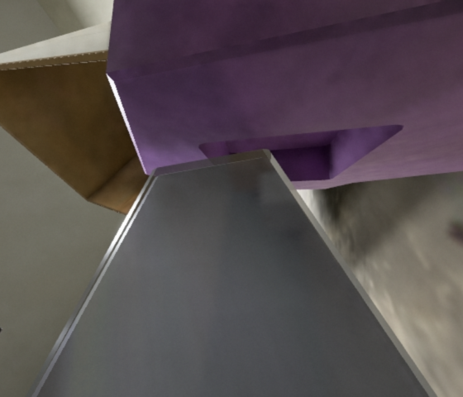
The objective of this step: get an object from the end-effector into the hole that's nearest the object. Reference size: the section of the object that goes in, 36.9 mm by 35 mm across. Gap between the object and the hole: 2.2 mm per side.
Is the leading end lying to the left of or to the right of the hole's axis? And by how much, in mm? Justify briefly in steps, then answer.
Leading end at (220, 188), hole at (281, 166)
Gap along the axis ≈ 6.8 mm
Pushed straight in, it lands at (220, 167)
Its miss has a component of 60.8 px to the left
Scale that way ≈ 3.33 px/mm
Offset = 60.8 / 3.33 = 18.3 mm
Answer: 18.3 mm left
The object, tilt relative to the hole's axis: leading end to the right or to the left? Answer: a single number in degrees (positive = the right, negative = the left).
-7
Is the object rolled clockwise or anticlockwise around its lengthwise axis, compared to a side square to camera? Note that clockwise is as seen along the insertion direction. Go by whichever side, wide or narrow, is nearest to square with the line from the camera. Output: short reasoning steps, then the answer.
Across its leading end, its midline runs from (174, 195) to (270, 181)
Square to the camera, that would run from (171, 192) to (269, 185)
So it's rolled about 9° anticlockwise
Answer: Anticlockwise
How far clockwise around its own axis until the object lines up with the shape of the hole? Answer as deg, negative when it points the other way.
-3
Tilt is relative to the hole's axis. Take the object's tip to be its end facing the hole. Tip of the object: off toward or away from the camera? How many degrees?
Away, 16°
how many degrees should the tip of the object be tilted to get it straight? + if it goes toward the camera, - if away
+16°
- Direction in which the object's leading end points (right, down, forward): [-0.06, -0.90, 0.43]
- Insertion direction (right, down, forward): [0.01, -0.99, 0.14]
